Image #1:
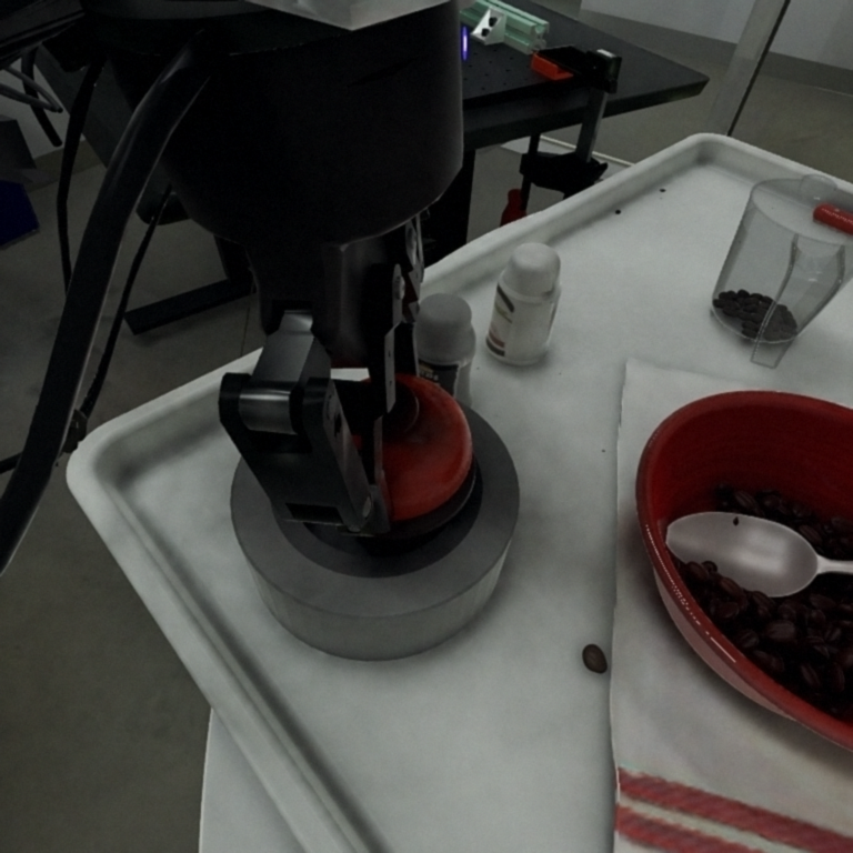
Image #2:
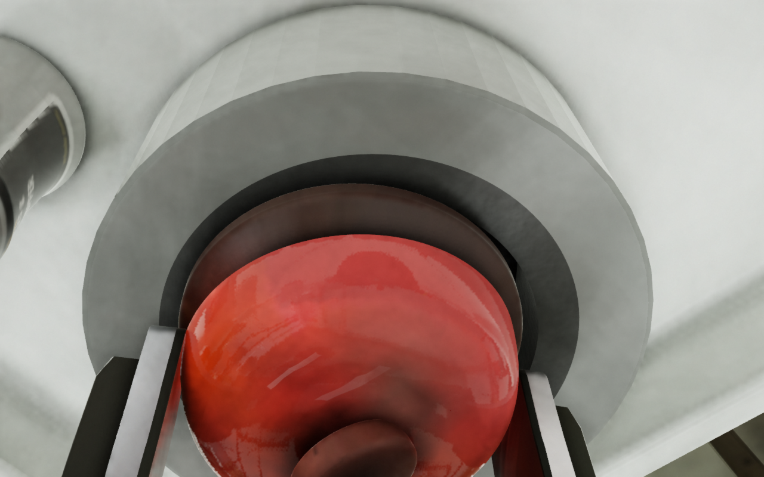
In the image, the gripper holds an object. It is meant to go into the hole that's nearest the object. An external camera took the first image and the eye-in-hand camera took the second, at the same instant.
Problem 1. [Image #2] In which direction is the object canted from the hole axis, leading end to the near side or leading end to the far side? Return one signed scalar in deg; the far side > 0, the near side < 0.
-2
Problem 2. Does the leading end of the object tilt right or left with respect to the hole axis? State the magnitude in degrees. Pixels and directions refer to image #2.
0 degrees
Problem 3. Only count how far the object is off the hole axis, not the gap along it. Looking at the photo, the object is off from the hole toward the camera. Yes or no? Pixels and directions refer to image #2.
Yes
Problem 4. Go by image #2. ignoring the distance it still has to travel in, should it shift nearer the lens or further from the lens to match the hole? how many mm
further from the lens, 7 mm
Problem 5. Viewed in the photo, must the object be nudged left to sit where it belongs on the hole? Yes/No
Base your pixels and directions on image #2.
No
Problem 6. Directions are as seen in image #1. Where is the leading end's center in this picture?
(393, 467)
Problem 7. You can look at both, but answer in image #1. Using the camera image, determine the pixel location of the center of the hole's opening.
(377, 479)
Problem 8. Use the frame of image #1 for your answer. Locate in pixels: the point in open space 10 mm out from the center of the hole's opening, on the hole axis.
(377, 466)
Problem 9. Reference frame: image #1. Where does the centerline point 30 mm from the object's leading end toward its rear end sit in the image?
(391, 423)
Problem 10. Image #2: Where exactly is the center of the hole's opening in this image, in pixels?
(370, 343)
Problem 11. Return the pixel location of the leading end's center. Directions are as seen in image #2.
(351, 328)
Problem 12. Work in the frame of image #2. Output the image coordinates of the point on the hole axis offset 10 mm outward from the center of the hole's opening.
(371, 372)
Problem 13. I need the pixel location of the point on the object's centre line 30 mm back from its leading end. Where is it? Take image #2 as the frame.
(353, 433)
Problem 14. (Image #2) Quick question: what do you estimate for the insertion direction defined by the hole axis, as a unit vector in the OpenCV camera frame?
[-0.03, -0.51, 0.86]
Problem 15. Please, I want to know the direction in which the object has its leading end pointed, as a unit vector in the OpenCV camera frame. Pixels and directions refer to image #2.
[-0.04, -0.55, 0.83]
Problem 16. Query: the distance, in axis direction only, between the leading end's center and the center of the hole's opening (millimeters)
4 mm
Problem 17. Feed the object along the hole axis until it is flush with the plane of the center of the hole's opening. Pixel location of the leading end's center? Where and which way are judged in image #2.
(351, 318)
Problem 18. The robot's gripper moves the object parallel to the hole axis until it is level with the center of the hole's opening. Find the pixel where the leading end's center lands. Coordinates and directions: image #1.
(393, 471)
